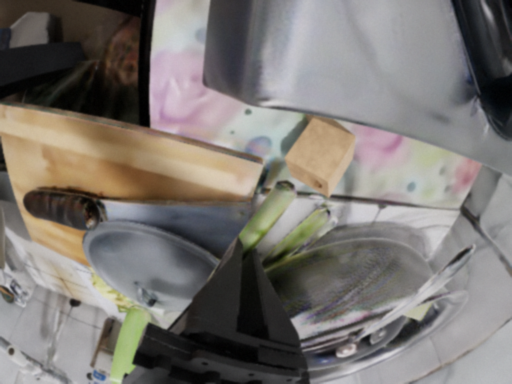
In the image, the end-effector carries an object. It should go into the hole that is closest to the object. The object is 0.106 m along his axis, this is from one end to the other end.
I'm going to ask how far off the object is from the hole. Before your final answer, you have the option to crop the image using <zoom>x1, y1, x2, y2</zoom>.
<zoom>190, 120, 330, 260</zoom>
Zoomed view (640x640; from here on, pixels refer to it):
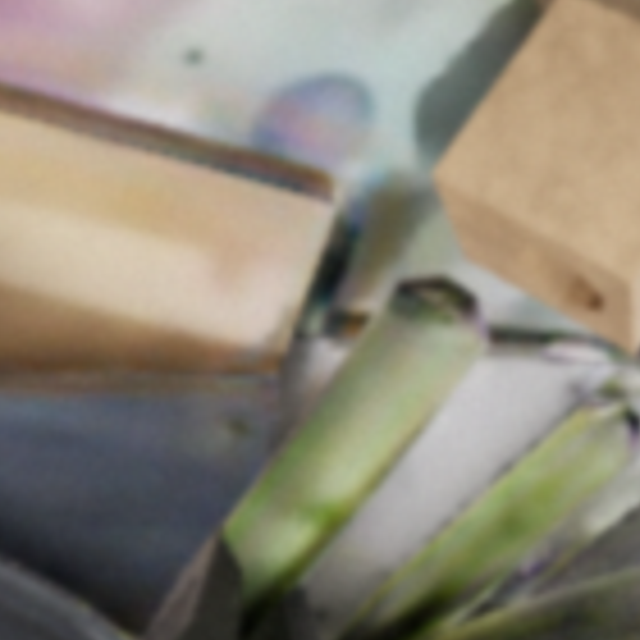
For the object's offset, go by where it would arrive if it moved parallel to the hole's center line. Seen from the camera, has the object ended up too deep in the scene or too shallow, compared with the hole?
Too shallow
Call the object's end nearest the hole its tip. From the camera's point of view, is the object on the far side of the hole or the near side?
The near side
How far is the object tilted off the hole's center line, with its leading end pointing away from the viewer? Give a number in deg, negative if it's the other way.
-15
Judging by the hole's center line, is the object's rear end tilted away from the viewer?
Yes
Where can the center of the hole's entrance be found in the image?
(557, 278)
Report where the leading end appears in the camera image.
(462, 286)
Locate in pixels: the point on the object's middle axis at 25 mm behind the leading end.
(360, 427)
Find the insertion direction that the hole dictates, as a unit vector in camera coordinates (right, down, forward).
[0.58, -0.80, 0.12]
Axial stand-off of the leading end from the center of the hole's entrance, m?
0.0118 m
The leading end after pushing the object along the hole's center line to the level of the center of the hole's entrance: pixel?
(507, 221)
